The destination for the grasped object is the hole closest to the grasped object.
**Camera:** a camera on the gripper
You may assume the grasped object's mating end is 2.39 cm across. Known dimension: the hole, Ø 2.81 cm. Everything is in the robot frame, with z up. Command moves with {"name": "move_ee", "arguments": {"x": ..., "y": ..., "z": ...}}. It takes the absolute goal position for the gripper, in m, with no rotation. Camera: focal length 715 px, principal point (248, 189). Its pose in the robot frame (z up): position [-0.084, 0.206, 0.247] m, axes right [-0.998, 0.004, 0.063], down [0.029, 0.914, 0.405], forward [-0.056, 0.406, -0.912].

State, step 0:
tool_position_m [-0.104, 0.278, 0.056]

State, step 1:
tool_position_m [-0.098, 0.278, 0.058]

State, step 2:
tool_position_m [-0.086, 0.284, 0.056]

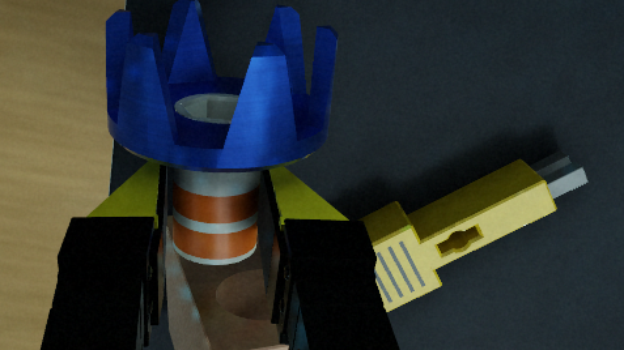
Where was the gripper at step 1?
[-0.098, 0.278, 0.058]
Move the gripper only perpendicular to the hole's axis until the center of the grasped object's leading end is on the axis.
{"name": "move_ee", "arguments": {"x": -0.100, "y": 0.284, "z": 0.055}}
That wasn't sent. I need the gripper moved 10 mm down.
{"name": "move_ee", "arguments": {"x": -0.086, "y": 0.284, "z": 0.046}}
